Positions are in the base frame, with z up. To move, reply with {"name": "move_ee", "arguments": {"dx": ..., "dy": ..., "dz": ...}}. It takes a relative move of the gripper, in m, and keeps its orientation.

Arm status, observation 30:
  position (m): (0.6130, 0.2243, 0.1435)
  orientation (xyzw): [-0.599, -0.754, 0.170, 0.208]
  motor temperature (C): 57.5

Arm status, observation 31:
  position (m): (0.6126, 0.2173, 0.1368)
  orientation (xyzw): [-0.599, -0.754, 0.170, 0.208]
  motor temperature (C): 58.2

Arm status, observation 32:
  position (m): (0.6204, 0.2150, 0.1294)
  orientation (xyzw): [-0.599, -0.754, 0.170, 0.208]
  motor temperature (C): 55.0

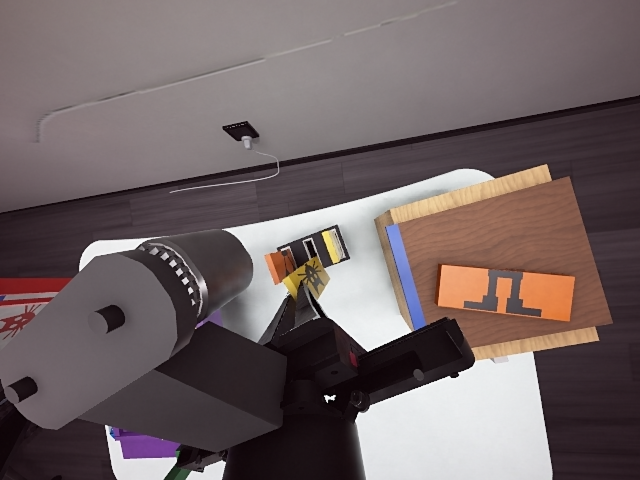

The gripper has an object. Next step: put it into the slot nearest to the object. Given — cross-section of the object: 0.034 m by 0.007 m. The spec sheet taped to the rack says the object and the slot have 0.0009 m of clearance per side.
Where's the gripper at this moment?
(0.6204, 0.2150, 0.1294)

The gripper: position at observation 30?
(0.6130, 0.2243, 0.1435)

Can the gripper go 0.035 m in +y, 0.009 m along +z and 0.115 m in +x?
{"name": "move_ee", "arguments": {"dx": 0.1150, "dy": 0.0350, "dz": 0.0090}}
